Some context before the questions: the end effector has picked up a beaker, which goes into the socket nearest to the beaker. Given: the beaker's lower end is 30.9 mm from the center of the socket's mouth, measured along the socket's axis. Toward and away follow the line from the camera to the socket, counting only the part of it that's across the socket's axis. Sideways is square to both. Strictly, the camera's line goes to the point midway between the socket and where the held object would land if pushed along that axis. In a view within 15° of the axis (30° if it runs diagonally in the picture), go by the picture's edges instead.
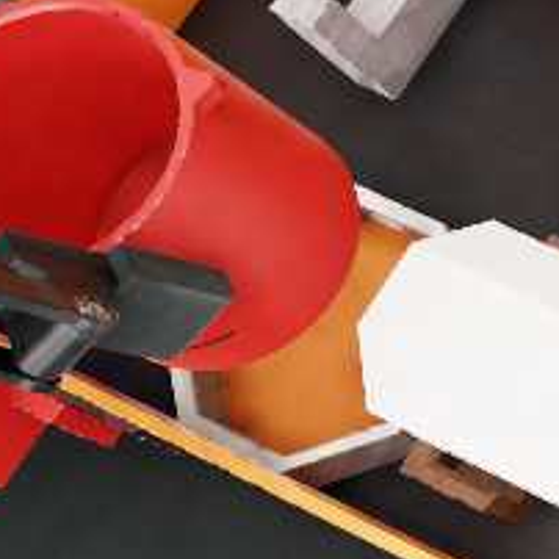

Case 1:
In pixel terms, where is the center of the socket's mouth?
(311, 323)
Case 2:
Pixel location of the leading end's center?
(228, 242)
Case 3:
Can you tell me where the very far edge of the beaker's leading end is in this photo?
(126, 182)
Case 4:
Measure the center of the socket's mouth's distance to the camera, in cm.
40.2 cm
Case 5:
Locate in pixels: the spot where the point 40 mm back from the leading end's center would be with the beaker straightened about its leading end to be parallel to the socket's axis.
(48, 133)
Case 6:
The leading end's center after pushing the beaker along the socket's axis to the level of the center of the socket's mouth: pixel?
(337, 309)
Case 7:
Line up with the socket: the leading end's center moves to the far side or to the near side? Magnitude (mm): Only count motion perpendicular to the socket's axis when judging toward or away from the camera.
far side, 3 mm
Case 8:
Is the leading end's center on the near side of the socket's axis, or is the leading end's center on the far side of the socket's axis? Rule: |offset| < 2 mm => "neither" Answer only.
near side
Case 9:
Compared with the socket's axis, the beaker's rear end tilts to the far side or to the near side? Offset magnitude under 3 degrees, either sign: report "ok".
ok
